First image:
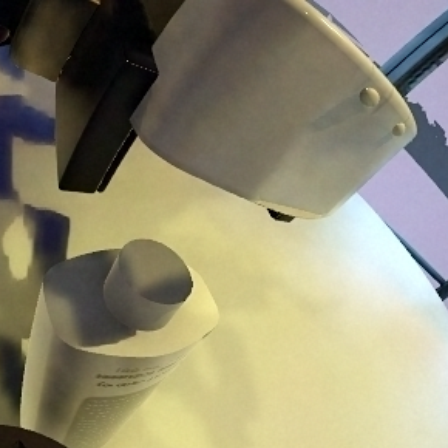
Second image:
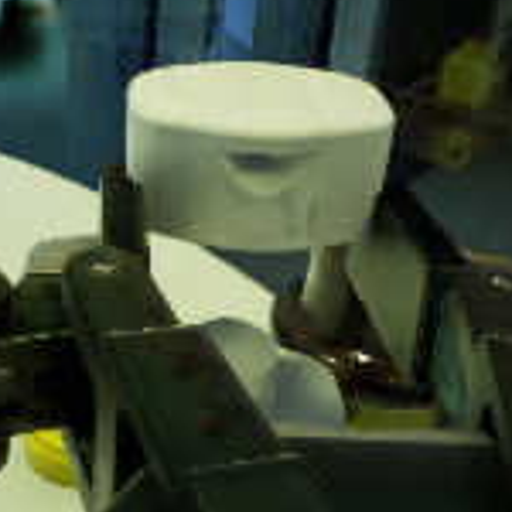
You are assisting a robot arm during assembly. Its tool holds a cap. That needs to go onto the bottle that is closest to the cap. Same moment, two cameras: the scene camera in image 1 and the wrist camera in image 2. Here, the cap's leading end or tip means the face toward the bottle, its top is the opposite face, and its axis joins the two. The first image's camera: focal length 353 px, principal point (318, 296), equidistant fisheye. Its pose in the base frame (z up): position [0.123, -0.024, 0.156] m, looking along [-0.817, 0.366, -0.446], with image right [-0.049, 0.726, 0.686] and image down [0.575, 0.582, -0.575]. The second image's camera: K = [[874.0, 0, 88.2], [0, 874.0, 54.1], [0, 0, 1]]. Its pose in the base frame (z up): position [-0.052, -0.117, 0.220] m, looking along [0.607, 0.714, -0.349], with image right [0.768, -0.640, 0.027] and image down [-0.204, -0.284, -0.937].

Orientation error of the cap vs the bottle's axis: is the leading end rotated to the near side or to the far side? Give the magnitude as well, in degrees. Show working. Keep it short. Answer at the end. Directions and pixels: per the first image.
If it were straight, the cap would be seen about 72° from end-on
It's seen about 73° from end-on
Its top leans 73 - 72 = 1° to the far side, so its leading end points to the near side
Answer: Near side, 1°

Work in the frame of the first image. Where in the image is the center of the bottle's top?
(157, 269)

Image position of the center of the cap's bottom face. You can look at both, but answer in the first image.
(246, 155)

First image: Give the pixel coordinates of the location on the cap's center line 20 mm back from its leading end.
(326, 64)

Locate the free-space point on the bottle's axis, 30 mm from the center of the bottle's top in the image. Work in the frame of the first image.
(238, 162)

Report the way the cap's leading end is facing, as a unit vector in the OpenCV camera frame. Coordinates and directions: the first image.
[-0.67, 0.61, 0.43]

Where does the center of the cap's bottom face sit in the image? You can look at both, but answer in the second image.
(246, 204)

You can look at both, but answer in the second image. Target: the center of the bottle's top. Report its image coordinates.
(232, 345)

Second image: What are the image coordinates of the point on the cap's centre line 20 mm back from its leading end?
(257, 109)

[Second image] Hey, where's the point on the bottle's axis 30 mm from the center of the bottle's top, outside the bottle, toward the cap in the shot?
(245, 215)

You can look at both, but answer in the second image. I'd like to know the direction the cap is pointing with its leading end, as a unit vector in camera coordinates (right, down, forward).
[-0.02, 0.92, 0.38]

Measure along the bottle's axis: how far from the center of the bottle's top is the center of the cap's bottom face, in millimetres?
32.0 mm

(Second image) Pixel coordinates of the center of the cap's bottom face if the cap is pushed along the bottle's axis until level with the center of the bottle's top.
(232, 344)

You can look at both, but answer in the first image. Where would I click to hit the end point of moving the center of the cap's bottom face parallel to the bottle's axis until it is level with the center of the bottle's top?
(157, 271)
